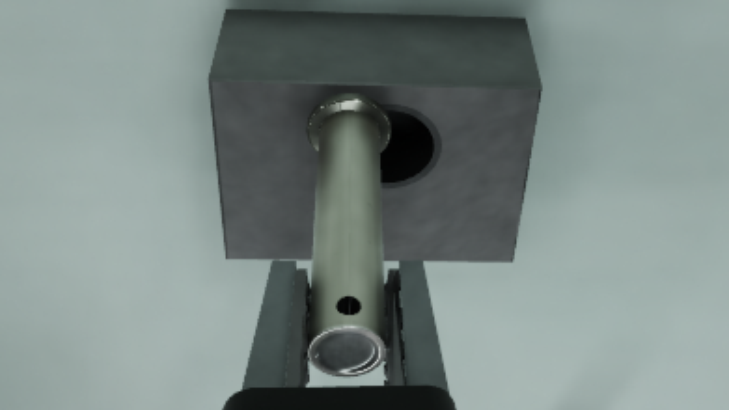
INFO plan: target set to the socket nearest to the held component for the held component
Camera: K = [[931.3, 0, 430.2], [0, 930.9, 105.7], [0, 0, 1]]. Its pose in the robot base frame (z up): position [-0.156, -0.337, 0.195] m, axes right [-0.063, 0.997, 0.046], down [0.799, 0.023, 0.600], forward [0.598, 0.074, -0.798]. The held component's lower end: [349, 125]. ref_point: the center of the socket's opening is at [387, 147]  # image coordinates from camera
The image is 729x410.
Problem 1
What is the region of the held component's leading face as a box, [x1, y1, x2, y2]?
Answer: [307, 91, 391, 158]
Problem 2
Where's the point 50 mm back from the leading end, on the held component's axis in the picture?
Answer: [348, 293]
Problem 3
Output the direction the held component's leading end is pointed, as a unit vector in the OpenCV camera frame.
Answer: [-0.07, -0.60, 0.80]
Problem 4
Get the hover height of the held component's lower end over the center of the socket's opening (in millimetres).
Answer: 0.2 mm
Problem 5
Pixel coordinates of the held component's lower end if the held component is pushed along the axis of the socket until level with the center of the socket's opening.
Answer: [349, 125]
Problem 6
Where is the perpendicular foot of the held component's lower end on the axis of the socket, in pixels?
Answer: [387, 148]
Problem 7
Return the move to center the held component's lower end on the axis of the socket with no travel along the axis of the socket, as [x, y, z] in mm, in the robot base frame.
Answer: [6.3, 8.7, 0.0]
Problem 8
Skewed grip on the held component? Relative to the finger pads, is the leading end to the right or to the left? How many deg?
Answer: 0 deg
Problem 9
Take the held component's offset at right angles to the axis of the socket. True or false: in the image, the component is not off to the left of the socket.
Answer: False
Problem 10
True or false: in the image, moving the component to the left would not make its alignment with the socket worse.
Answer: False
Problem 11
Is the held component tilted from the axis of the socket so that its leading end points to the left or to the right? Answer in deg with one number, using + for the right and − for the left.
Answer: -1
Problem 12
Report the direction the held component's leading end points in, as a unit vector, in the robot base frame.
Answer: [0.01, -0.02, -1.00]
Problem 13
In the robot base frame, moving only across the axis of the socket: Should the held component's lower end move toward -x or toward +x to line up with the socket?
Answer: +x
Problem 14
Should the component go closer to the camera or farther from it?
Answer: Farther
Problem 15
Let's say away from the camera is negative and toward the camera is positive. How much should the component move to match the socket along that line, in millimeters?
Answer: -6.4 mm
